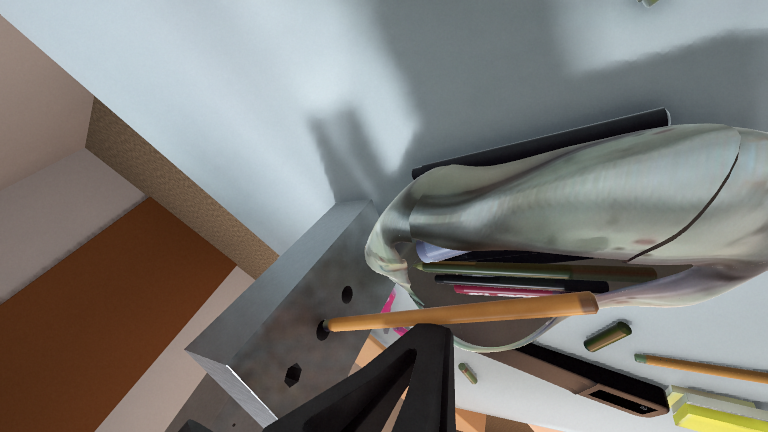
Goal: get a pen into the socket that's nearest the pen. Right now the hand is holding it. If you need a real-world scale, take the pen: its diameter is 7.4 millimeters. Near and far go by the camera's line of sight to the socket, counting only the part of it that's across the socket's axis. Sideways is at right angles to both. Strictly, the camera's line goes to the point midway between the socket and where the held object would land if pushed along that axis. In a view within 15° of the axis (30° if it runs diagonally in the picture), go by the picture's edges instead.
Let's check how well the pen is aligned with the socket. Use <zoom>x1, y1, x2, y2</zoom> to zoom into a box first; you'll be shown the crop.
<zoom>280, 280, 380, 380</zoom>
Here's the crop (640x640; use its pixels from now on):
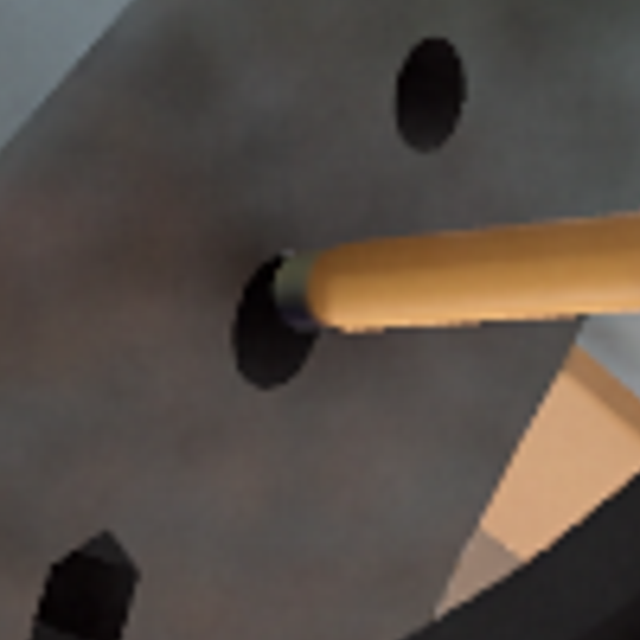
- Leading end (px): (292, 290)
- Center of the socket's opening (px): (278, 320)
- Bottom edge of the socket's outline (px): (261, 390)
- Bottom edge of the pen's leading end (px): (287, 328)
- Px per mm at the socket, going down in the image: 11.7
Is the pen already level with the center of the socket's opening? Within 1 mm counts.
Yes
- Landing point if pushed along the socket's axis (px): (284, 289)
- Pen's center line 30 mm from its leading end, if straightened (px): (555, 340)
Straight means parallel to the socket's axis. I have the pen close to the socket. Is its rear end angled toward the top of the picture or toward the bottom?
Top
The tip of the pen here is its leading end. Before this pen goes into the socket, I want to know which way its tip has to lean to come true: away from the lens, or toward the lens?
Toward the lens
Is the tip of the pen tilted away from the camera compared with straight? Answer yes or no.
yes
